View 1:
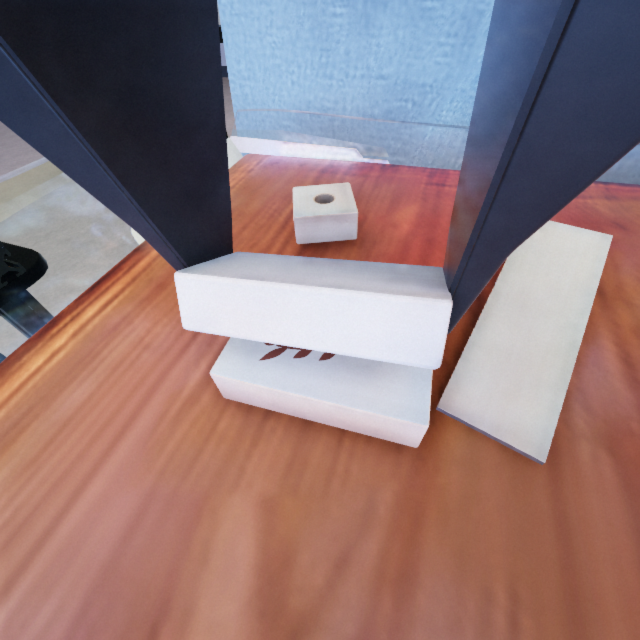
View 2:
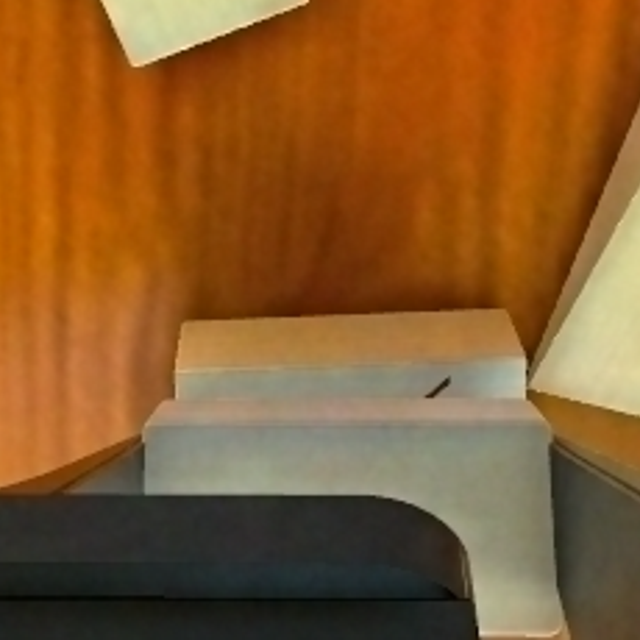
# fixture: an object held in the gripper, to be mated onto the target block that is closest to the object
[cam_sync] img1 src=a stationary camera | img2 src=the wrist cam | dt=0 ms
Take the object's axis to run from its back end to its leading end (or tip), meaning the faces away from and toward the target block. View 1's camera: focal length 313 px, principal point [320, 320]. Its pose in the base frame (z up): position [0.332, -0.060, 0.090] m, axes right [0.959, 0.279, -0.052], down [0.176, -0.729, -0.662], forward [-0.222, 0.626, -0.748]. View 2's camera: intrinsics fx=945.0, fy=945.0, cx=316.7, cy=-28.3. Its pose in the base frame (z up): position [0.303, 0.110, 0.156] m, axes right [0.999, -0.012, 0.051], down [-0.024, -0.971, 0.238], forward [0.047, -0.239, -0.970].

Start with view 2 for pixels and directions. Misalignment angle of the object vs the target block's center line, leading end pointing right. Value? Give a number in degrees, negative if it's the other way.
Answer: 1

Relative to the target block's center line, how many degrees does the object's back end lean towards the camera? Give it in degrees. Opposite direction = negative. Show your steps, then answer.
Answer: If it were straight, the object would be seen about 43° from end-on
It's seen about 17° from end-on
Its back end leans 43 - 17 = 26° closer to the camera, so its leading end points farther from the camera
So: 26

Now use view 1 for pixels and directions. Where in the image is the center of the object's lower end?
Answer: [315, 324]

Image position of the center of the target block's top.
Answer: [324, 353]

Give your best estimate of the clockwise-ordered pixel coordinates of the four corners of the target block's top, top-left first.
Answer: [250, 300], [436, 333], [430, 428], [206, 373]

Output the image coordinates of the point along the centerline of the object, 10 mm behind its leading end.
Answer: [315, 288]

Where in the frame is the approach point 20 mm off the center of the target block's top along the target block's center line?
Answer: [321, 305]

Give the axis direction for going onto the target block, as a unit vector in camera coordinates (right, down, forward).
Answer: [0.05, 0.66, 0.75]

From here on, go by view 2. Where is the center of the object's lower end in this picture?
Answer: [346, 493]

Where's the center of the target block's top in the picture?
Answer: [352, 437]

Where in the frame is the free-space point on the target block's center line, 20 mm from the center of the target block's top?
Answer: [363, 530]

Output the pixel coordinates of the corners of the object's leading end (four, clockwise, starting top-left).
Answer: [159, 397], [532, 397], [542, 593], [154, 592]

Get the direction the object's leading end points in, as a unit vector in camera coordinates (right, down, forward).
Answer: [0.02, 0.21, 0.98]

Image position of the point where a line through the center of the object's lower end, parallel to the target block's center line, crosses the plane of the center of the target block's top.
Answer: [340, 438]

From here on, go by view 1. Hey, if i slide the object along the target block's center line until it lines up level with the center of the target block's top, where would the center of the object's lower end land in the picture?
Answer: [317, 352]
